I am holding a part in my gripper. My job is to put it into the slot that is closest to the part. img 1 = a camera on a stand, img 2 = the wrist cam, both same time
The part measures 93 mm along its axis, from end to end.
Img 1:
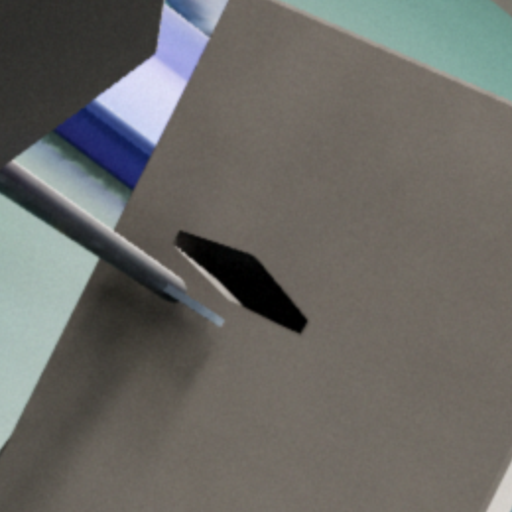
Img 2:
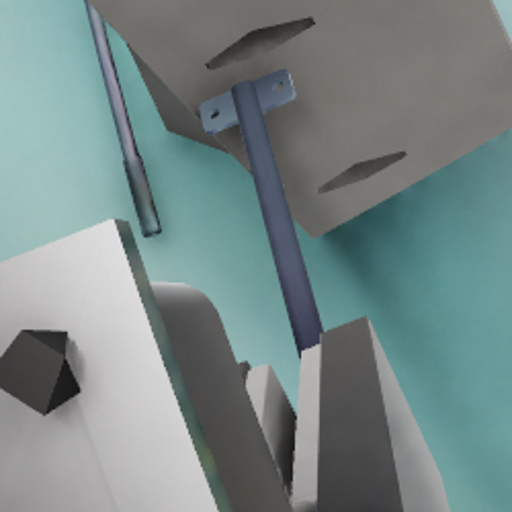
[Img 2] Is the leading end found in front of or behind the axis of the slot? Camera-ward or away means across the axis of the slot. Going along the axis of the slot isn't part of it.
Behind
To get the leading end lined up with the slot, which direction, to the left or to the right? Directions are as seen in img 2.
Right
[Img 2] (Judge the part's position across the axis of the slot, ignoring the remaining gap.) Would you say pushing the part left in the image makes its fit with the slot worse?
Yes
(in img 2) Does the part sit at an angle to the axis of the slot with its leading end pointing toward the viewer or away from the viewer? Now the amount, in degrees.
Toward, 1°
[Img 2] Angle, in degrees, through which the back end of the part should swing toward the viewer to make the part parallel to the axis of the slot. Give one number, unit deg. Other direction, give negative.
1
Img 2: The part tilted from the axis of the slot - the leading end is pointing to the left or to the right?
Right
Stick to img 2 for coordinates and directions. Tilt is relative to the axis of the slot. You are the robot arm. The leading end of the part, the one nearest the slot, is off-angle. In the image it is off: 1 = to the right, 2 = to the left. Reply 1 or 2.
1
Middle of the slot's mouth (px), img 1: (241,278)
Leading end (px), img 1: (170,288)
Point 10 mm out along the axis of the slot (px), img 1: (224,263)
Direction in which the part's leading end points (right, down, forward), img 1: [0.26, 0.13, 0.96]
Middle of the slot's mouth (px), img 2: (259,42)
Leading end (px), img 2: (242,86)
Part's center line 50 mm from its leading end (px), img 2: (303,314)
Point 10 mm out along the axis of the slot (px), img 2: (273,78)
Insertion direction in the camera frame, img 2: [-0.27, -0.63, 0.73]
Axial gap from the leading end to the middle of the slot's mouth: 2.4 mm
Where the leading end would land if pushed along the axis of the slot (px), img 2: (239,78)
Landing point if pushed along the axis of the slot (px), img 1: (175,291)
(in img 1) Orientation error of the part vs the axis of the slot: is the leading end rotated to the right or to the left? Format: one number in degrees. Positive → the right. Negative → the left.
3
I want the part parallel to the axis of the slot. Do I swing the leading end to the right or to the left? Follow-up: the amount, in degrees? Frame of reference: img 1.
Left, 3°
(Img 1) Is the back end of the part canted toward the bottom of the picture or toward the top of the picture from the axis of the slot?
Up
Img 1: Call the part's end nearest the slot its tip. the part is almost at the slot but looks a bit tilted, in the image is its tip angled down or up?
its tip is angled down.
